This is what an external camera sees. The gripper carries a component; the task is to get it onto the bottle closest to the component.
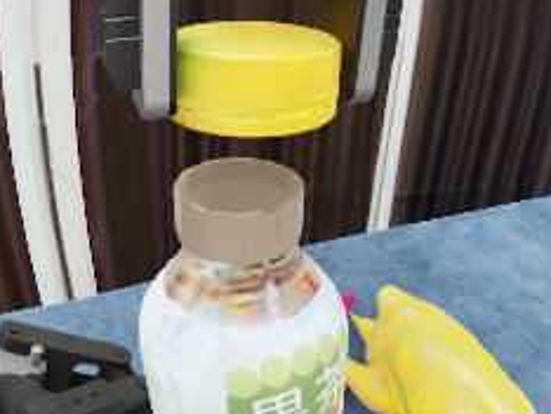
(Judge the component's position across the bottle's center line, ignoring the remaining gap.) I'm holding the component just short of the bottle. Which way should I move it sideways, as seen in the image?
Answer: Left.
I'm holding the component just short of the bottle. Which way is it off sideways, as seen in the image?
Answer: Right.
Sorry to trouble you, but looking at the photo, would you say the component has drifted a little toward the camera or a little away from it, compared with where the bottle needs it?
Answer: toward
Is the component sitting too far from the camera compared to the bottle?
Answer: No
